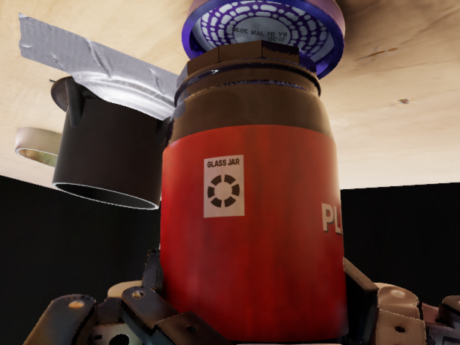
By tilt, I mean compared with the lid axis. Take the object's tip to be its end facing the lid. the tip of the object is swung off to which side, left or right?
left
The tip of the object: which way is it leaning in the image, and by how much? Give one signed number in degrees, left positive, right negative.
10°
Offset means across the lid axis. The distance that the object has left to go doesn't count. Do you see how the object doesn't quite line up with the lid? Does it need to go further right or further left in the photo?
It needs to go further right.
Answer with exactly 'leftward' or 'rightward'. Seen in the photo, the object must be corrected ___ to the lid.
rightward
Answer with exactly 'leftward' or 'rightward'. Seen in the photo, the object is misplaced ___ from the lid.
leftward
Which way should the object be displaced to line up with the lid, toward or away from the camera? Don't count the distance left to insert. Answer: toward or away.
toward
